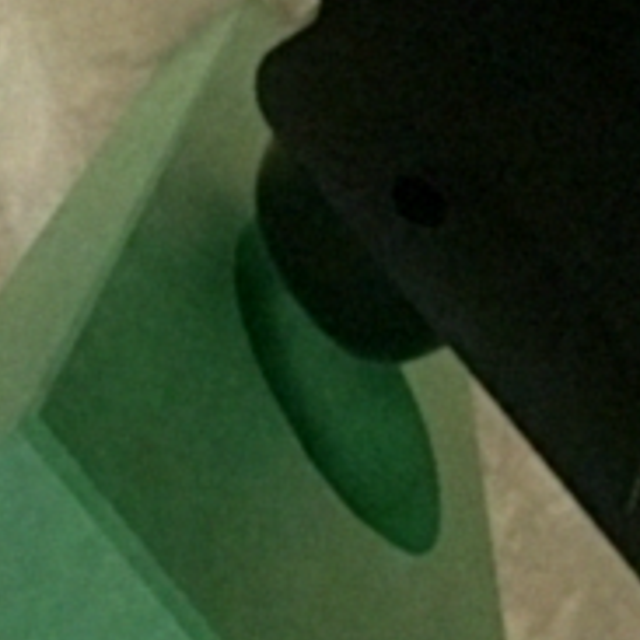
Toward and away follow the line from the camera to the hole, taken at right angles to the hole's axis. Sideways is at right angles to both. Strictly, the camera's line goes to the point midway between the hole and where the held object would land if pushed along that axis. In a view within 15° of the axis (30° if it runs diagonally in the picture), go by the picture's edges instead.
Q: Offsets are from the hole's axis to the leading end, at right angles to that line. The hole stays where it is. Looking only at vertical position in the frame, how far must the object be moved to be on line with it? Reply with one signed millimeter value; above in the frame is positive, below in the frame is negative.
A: -9 mm
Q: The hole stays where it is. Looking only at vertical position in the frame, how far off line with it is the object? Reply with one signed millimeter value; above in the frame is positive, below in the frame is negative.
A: +9 mm
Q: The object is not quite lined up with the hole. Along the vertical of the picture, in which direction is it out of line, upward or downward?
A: Upward
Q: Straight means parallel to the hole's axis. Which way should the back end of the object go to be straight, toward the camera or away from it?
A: Away from the camera, by 5.1°.
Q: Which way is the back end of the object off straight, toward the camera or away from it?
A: Toward the camera, by 5.1°.
